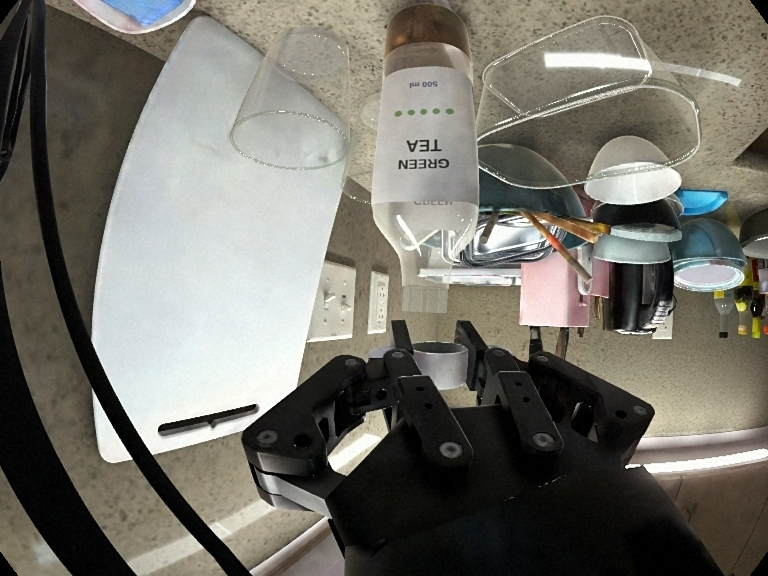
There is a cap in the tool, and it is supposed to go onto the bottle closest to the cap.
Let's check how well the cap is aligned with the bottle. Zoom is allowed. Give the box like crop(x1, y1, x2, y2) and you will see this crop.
crop(390, 300, 530, 440)
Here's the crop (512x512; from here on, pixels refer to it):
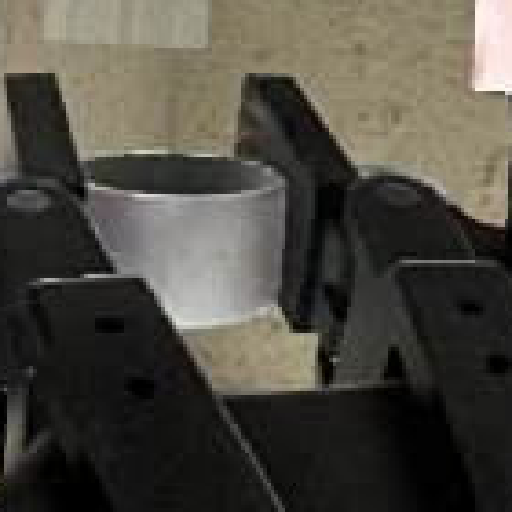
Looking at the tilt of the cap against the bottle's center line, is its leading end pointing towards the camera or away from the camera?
Towards
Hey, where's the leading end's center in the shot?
[173, 173]
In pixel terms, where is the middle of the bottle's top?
[124, 44]
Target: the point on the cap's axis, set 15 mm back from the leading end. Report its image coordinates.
[166, 281]
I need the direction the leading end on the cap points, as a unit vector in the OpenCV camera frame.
[0.03, -1.00, -0.02]
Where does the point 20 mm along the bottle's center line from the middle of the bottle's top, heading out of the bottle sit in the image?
[116, 175]
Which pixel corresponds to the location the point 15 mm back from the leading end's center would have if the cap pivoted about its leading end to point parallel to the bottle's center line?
[164, 284]
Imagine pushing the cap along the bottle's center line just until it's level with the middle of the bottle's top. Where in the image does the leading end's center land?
[180, 48]
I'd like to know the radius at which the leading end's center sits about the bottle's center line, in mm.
25.8 mm
